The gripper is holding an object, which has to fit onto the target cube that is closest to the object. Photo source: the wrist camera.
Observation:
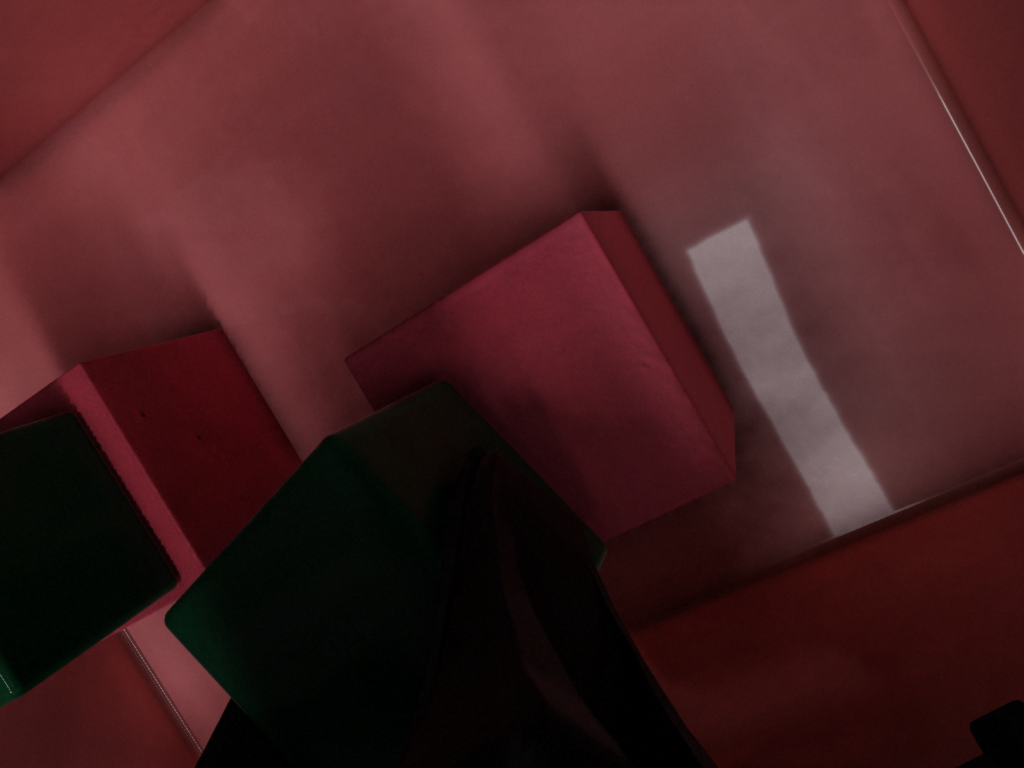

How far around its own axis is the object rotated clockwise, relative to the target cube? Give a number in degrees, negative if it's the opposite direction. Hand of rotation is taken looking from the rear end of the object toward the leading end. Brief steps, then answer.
Across its leading end, its midline runs from (372, 451) to (530, 617)
Matched to the target cube, that would run from (393, 434) to (507, 631)
So it's rolled about 15° counterclockwise
Answer: -15
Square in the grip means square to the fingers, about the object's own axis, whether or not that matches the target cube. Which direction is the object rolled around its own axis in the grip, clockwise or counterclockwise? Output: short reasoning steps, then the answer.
Across its leading end, its midline runs from (372, 451) to (530, 617)
Square in the fingers, that would run from (380, 443) to (521, 624)
So it's rolled about 6° counterclockwise
Answer: Counterclockwise
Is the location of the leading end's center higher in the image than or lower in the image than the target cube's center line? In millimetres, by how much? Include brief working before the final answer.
Leading end at (451, 533), target cube at (529, 417)
Gap along the axis ≈ 3.0 mm
Pushed straight on, it lands at (455, 528)
Its miss has a component of 116.9 px toward the bottom of the picture
Scale that way ≈ 4.6 px/mm
Offset = 116.9 / 4.6 = 25.4 mm
Answer: Lower, 25.4 mm
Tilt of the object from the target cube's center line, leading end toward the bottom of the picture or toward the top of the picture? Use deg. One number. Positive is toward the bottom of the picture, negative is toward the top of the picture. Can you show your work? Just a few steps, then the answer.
Leading end at (451, 533)
30 mm back along its center line: (391, 594)
If it were straight, that would be at (396, 596)
The difference has a component of 1.9 px toward the top of the picture
At about 5.25 px/mm, that's 1.9 / 5.25 = 0.4 mm
Its rear end leans asin(0.4 / 30) = 1° that way, so its leading end points toward the bottom of the picture
Answer: +1
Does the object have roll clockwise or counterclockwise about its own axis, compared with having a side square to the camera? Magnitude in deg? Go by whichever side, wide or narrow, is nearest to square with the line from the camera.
Clockwise, 1°
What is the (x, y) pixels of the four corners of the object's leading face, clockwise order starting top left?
(445, 373), (612, 546), (456, 681), (306, 521)
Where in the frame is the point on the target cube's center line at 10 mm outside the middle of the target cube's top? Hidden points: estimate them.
(516, 430)
